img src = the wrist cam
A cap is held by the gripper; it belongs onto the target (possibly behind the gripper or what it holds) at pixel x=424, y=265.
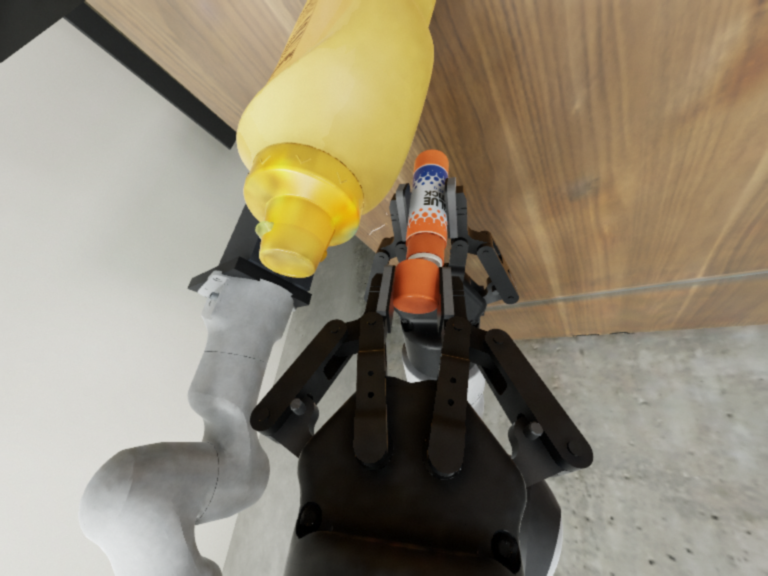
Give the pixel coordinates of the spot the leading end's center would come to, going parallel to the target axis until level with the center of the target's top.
(417, 261)

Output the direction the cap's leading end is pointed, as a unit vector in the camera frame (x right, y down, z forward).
[0.10, -0.89, 0.43]

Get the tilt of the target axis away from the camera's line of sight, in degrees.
59°

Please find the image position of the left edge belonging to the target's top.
(407, 265)

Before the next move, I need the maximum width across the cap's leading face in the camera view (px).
44 px

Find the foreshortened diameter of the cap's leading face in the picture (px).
22 px

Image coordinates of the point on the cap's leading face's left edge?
(395, 269)

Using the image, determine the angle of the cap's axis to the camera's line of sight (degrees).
60°

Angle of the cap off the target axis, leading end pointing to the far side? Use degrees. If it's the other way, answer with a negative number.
0

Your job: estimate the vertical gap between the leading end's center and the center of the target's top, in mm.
6.2 mm

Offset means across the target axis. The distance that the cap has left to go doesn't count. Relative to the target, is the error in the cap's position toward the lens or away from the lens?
Toward the lens

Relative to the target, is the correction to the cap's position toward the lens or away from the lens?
Away from the lens

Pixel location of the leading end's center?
(417, 270)

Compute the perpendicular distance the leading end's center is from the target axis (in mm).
6.6 mm
